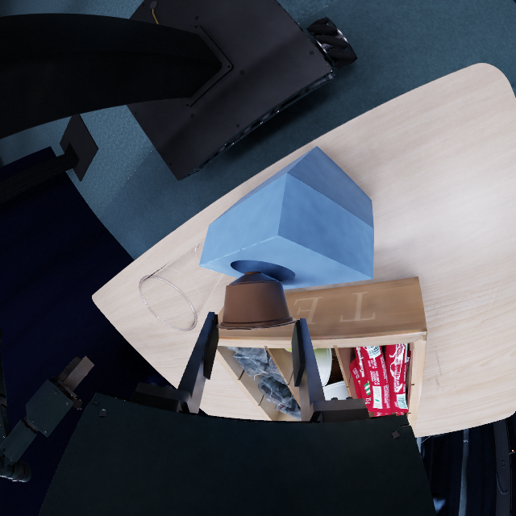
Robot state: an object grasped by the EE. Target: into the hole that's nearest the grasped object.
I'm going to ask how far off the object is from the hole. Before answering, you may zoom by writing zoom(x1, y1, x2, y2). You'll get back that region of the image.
zoom(200, 220, 350, 370)
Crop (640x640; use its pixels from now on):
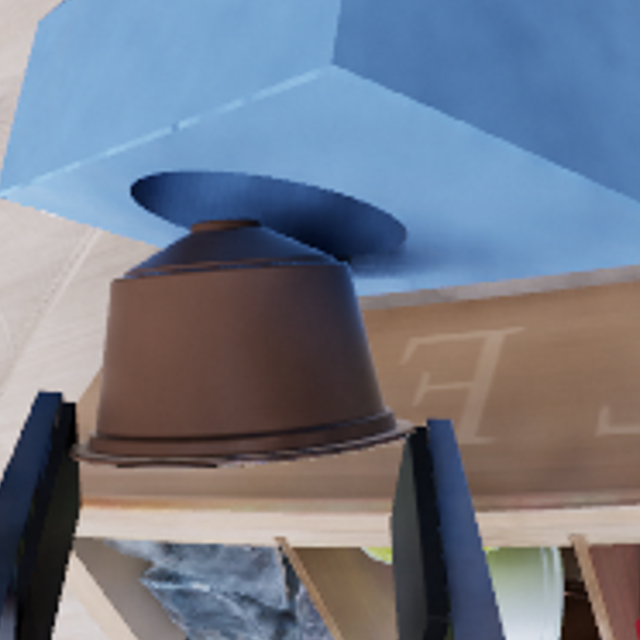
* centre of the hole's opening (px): (267, 217)
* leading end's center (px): (225, 221)
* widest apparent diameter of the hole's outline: 280 px
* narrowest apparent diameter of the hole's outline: 71 px
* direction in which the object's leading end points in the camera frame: [-0.08, -0.99, 0.14]
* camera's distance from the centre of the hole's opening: 17.6 cm
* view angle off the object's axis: 85°
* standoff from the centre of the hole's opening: 1.7 mm
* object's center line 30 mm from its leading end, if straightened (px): (192, 407)
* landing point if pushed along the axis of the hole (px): (227, 211)

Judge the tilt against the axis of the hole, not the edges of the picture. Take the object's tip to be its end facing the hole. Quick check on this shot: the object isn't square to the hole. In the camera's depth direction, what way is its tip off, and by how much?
Toward the camera, 9°

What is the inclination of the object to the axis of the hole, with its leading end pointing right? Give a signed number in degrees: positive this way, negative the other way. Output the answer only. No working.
-14

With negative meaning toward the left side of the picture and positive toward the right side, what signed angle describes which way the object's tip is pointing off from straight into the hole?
-14°

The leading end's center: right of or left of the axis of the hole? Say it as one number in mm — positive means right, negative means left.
-6.4

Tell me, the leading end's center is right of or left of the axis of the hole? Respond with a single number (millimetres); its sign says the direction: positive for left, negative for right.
+6.4
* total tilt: 17°
